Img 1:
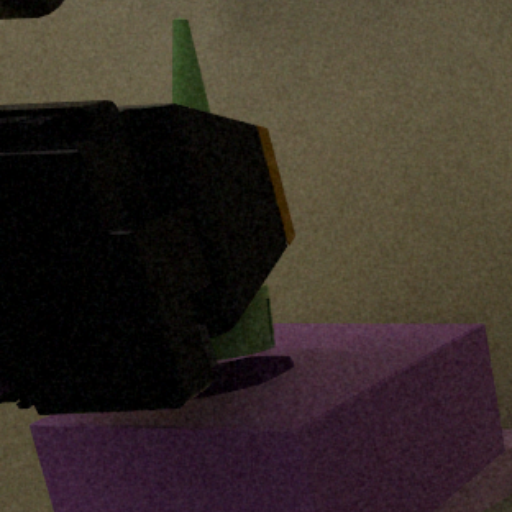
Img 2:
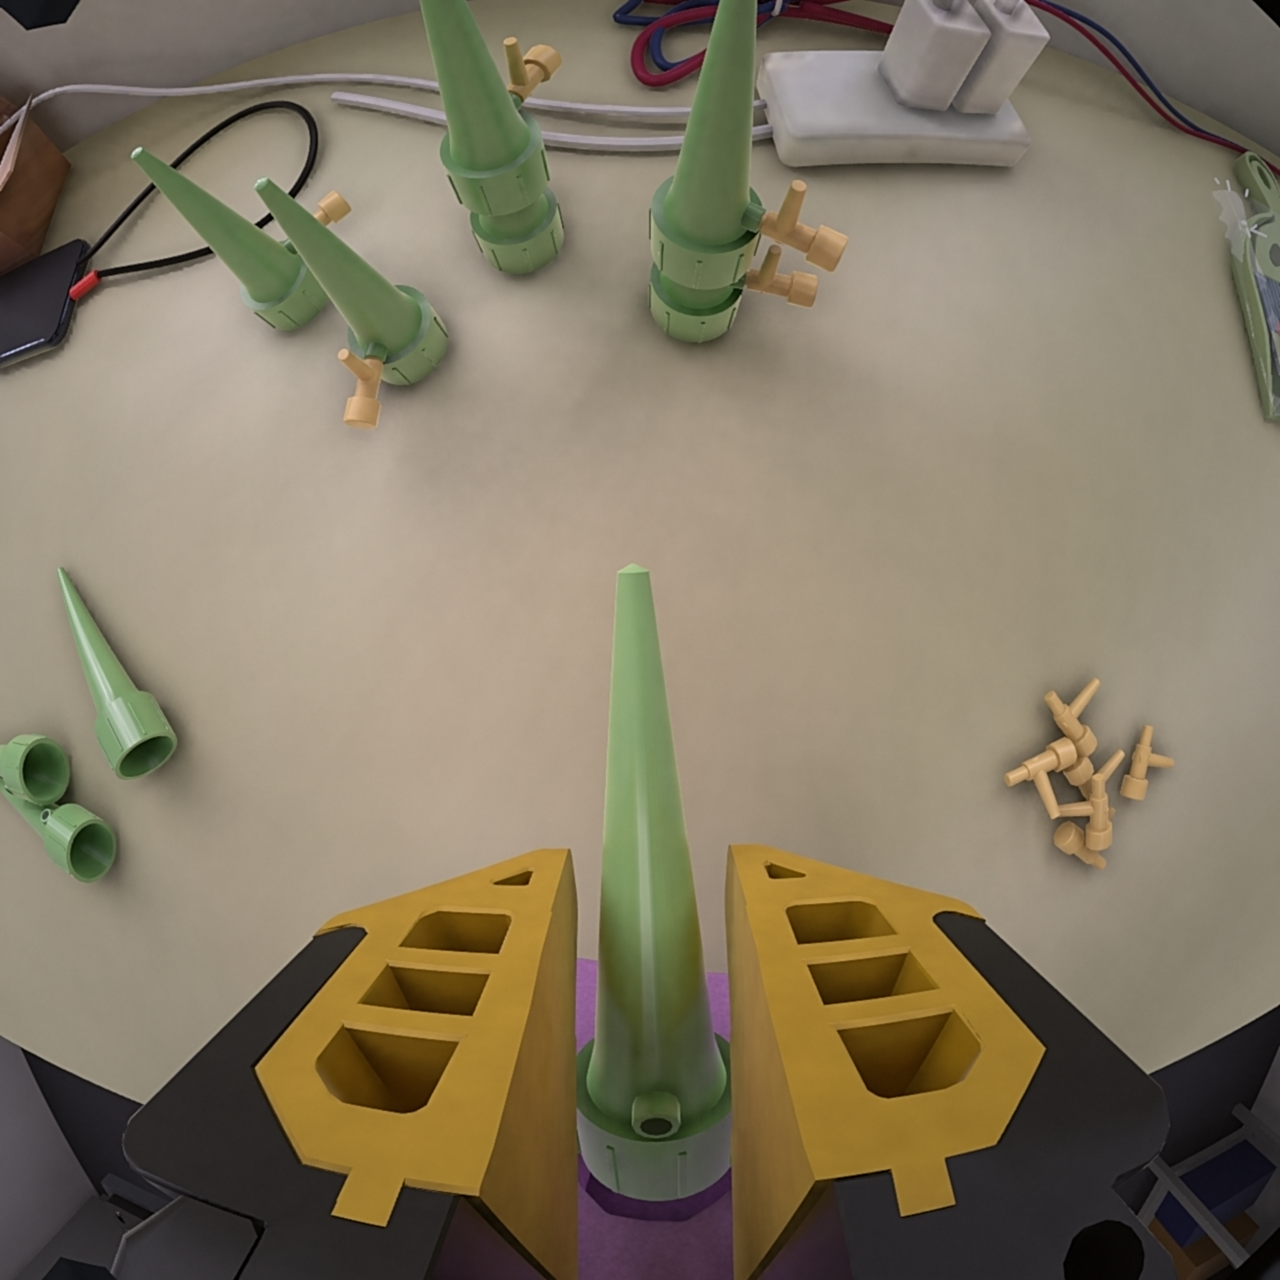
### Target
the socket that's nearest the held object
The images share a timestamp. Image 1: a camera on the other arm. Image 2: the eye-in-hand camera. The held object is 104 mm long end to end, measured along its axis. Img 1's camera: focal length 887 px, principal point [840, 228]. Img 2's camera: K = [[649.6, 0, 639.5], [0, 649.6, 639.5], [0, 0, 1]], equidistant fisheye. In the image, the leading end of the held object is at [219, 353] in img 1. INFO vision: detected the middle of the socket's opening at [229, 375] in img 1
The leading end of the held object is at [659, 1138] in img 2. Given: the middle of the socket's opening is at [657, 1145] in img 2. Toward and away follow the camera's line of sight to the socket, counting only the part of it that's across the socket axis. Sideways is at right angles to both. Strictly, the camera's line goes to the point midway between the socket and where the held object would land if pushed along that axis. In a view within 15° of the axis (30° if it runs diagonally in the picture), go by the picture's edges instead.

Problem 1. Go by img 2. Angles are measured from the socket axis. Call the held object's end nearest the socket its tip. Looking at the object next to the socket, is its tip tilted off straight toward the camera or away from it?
Its tip is tilted off toward the camera.

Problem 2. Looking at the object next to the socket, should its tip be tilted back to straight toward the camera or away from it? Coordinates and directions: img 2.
Its tip should be tilted back away from the camera.

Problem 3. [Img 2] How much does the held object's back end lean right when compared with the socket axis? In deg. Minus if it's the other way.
+1

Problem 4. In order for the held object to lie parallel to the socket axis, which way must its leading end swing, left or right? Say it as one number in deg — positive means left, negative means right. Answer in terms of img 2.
-1

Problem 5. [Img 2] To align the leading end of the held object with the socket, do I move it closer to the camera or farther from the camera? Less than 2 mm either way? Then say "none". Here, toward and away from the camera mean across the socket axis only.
Farther

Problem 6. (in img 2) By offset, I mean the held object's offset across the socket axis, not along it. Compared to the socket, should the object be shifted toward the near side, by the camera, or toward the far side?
Toward the far side, 2.7 mm.
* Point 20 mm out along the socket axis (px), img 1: [215, 316]
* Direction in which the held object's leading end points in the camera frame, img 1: [0.06, 1.00, 0.07]
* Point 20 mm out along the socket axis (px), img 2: [654, 1099]
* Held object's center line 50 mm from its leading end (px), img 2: [651, 944]
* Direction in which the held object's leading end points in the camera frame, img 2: [0.04, 0.98, 0.19]
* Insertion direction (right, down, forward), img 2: [0.05, 0.94, 0.33]
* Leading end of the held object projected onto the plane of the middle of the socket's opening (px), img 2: [660, 1155]
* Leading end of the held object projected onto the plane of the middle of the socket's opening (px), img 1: [225, 379]

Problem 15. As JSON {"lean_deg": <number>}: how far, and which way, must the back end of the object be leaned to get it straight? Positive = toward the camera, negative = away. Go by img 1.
{"lean_deg": 6}

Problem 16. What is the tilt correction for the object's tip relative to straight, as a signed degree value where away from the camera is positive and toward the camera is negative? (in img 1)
+6°
